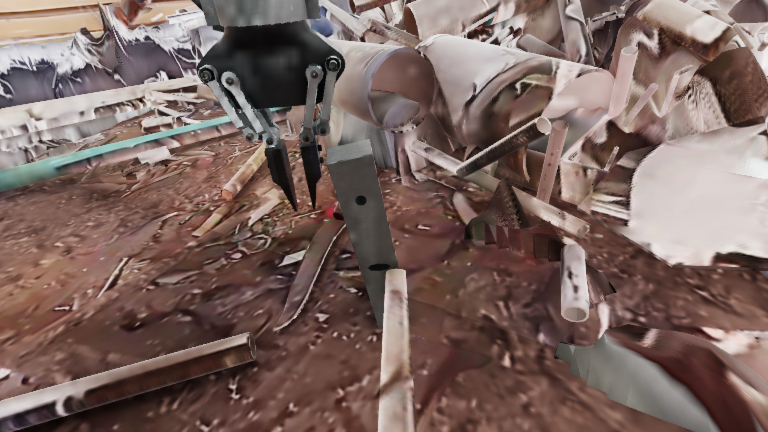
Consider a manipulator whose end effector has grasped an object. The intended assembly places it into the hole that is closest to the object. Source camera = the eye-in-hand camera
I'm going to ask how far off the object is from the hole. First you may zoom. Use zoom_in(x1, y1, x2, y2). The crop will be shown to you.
zoom_in(340, 230, 440, 330)
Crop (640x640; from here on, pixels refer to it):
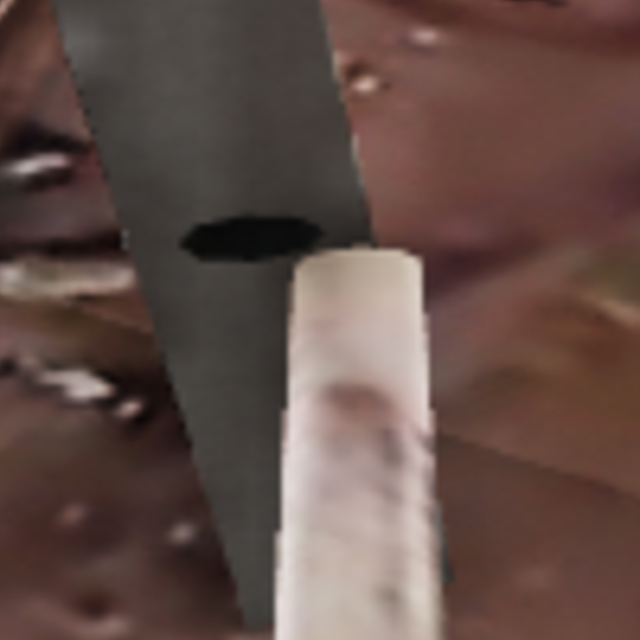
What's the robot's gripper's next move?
Tilt the object's rear end 6° right and 17° to the far side, pivoting on its leading end. Shift the object 11 mm left and 1 mm to the far side. Then push it straight in.
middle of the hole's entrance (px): [251, 238]
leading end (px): [356, 264]
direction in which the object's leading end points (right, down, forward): [0.03, -0.30, 0.95]
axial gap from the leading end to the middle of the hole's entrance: 9 mm
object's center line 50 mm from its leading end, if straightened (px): [431, 631]
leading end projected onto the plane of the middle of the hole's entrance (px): [346, 213]
